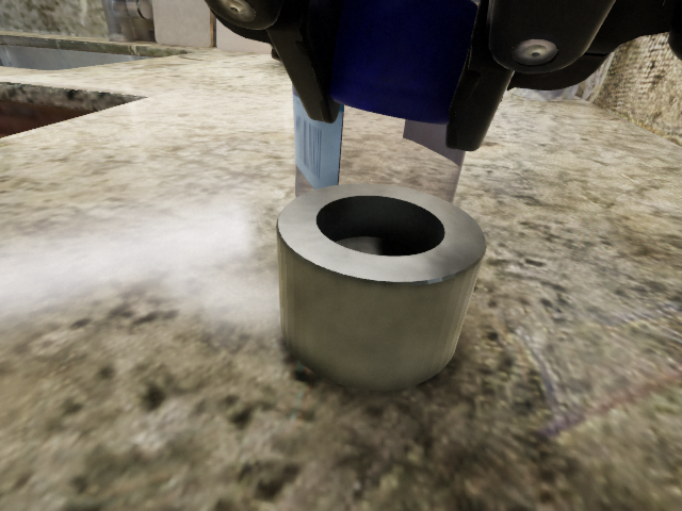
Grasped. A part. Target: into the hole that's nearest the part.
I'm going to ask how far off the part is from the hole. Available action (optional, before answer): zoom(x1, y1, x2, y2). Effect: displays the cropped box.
zoom(240, 0, 650, 410)
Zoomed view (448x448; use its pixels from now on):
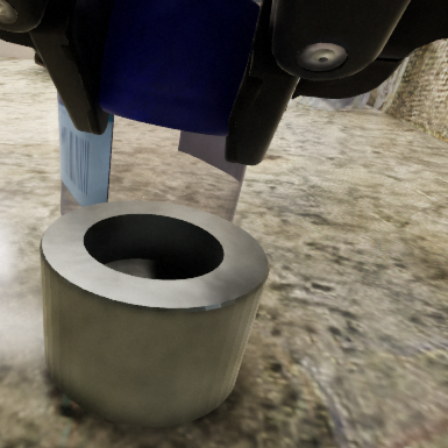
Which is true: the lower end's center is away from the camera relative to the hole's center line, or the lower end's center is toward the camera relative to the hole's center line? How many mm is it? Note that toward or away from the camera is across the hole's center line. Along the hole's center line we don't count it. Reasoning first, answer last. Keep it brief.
Lower end at [167, 122], hole at [153, 242]
Gap along the axis ≈ 24.8 mm
Pushed straight in, it lands at [154, 228]
Its miss has a component of 13.4 px away from the camera
Scale that way ≈ 1.84 px/mm
Offset = 13.4 / 1.84 = 7.3 mm
Answer: away, 7.3 mm
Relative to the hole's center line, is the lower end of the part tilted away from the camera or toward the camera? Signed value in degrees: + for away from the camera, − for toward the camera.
-7
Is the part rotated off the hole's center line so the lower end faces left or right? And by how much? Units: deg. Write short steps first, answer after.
Lower end at [167, 122]
20 mm back along its center line: [193, 13]
If it were straight, that would be at [180, 10]
The difference has a component of 12.8 px right
At about 5.33 px/mm, that's 12.8 / 5.33 = 2.4 mm
Its tail end leans asin(2.4 / 20) = 7° that way, so its lower end points left
Answer: left, 7°
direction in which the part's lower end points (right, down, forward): [-0.19, 0.88, 0.44]
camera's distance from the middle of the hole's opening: 9.5 cm
